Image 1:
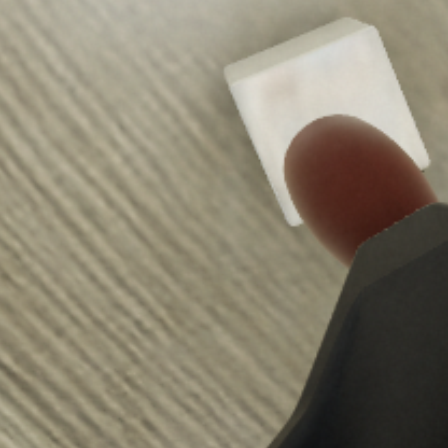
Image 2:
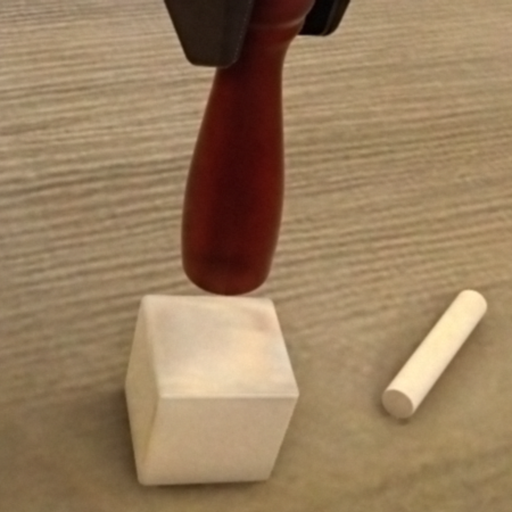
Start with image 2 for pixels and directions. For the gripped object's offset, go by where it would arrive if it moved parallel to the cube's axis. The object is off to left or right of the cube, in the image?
Left
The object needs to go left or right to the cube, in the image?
Right
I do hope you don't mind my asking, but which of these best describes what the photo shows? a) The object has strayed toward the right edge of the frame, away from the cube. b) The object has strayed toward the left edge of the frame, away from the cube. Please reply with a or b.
b
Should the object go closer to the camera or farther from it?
Closer
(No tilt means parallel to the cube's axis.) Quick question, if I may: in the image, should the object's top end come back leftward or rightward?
It should come back 5° rightward.
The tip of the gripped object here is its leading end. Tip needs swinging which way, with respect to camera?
Toward the camera.
